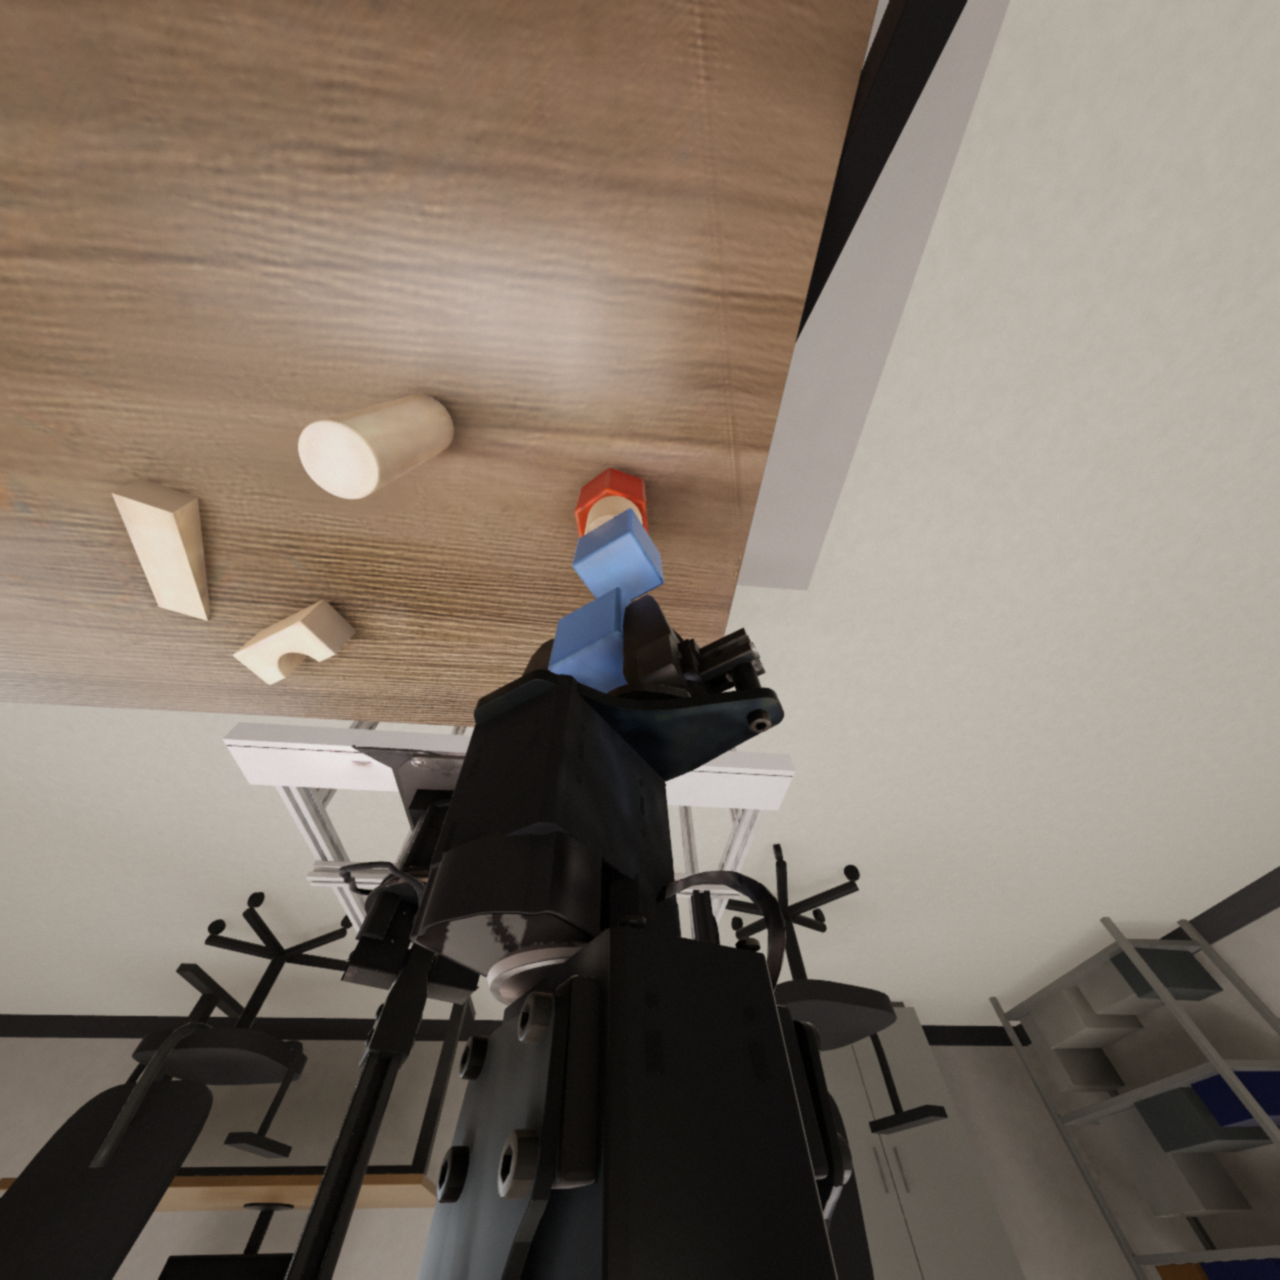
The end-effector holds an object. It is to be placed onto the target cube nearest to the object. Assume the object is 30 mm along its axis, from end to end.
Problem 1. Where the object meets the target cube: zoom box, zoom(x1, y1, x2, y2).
zoom(440, 500, 700, 760)
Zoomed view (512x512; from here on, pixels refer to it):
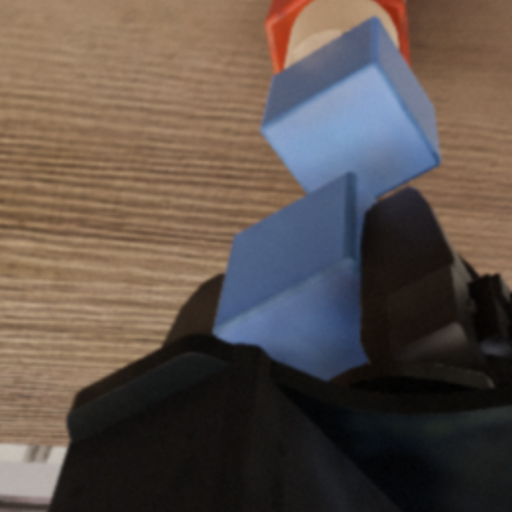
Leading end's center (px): (332, 253)
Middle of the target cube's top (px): (351, 147)
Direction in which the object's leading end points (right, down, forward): [-0.02, -0.59, 0.81]
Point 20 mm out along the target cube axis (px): (349, 194)
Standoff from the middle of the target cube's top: 22.8 mm
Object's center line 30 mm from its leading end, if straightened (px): (325, 348)
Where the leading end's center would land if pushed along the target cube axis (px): (336, 197)

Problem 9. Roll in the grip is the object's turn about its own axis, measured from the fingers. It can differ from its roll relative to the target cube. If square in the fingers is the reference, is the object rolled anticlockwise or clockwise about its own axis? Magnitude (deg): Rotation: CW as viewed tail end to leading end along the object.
0°

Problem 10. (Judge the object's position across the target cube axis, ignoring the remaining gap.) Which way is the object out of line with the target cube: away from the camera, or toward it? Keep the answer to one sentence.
It is out of line away from the camera.

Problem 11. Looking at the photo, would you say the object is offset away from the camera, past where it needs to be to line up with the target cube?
Yes

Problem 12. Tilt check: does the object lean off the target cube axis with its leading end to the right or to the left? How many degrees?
0°
